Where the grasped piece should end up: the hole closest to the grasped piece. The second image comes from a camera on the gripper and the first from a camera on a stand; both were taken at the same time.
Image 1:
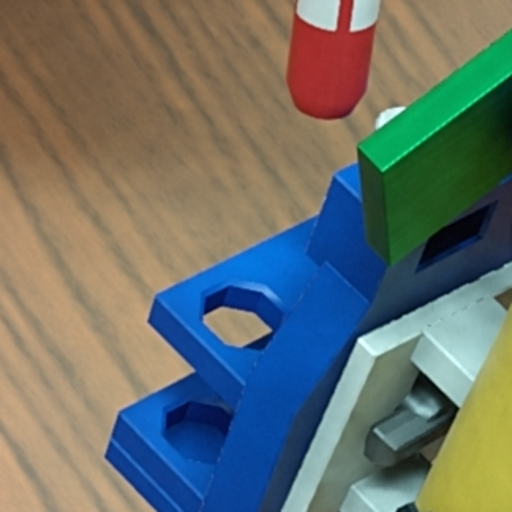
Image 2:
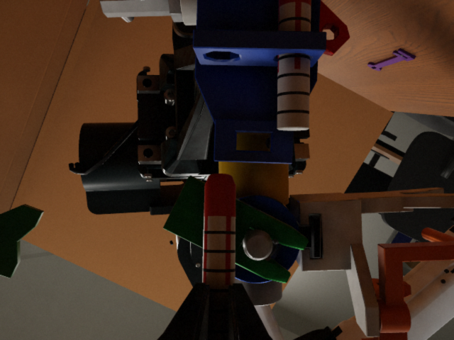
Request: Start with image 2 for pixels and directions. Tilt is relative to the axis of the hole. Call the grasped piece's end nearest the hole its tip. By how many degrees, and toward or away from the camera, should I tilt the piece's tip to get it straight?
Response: 13 degrees, toward the camera.
